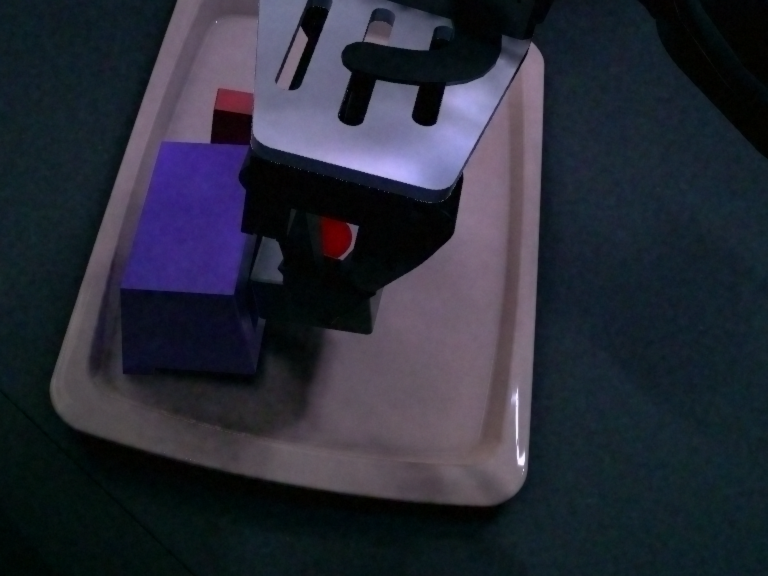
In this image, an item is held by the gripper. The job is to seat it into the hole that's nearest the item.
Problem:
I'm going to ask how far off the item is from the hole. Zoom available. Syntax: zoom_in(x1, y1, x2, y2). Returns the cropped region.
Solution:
zoom_in(100, 50, 410, 360)
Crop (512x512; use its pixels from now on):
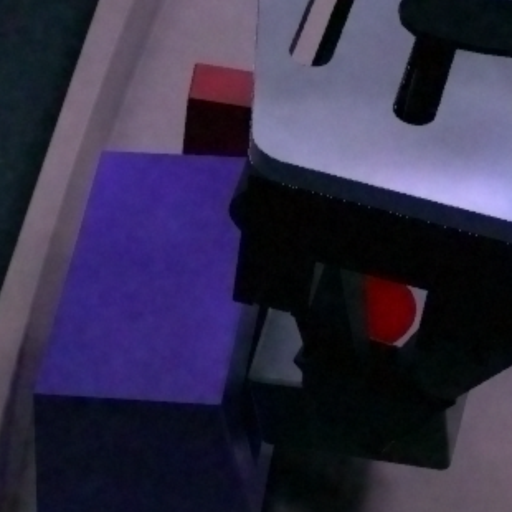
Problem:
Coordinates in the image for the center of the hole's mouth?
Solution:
(265, 353)
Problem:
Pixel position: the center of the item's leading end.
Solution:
(276, 333)
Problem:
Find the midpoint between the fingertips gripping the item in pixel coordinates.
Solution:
(376, 360)
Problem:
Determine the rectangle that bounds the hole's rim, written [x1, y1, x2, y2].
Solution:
[238, 236, 288, 471]
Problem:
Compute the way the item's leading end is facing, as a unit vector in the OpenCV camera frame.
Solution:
[-0.98, -0.12, 0.14]
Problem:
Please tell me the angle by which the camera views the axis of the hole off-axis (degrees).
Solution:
78.2 deg
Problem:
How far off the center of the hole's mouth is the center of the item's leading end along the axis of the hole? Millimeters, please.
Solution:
1.3 mm
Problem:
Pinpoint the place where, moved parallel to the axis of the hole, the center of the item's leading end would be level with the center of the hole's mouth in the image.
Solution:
(269, 333)
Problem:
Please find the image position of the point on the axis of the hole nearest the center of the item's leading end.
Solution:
(271, 353)
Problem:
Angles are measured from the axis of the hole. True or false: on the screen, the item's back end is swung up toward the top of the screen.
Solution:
False
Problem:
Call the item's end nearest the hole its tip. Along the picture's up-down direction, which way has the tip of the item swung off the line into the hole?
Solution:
Upward
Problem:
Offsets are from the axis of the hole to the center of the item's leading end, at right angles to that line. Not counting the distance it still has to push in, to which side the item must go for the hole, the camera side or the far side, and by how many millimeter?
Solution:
To the camera side, 3.3 mm.
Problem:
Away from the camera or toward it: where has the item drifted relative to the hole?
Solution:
Away from it
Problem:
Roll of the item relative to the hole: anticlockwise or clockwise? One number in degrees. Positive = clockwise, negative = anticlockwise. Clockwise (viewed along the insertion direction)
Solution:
2.2
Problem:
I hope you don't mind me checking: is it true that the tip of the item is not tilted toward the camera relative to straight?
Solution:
Yes
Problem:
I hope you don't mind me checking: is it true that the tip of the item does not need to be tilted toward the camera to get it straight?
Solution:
No
